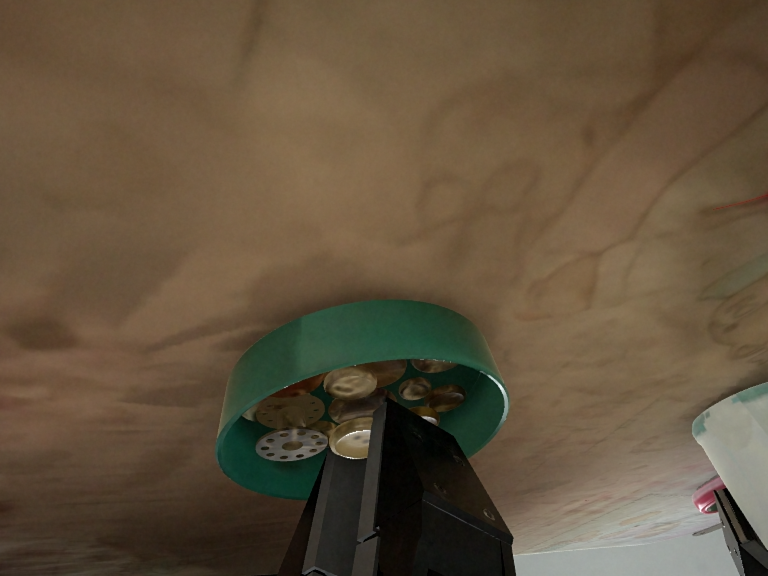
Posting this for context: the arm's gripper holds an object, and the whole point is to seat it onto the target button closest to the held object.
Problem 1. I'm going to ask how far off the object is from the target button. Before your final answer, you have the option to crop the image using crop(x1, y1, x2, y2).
crop(260, 310, 420, 470)
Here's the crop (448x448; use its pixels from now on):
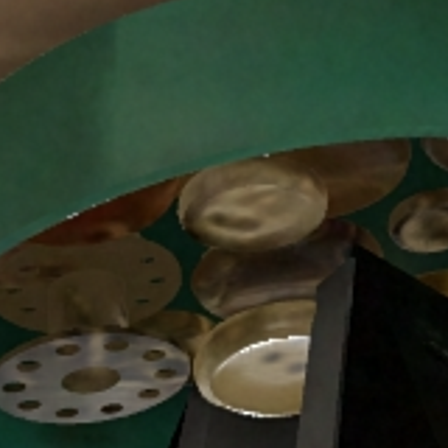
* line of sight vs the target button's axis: 62°
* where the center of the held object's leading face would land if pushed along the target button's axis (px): (273, 259)
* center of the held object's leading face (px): (285, 341)
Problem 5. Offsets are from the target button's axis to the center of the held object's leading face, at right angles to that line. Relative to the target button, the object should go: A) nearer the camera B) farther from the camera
B
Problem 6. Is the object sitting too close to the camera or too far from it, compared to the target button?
Too close
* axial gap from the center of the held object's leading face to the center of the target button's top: 9.9 mm
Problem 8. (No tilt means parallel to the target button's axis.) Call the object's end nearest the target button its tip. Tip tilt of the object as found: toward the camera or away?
As found, the tip is tilted 4° away from the camera.
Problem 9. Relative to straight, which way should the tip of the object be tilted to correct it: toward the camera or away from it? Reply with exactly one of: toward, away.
toward
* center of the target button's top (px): (289, 281)
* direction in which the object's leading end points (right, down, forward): [-0.09, -0.68, 0.73]
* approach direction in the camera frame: [-0.17, -0.72, 0.68]
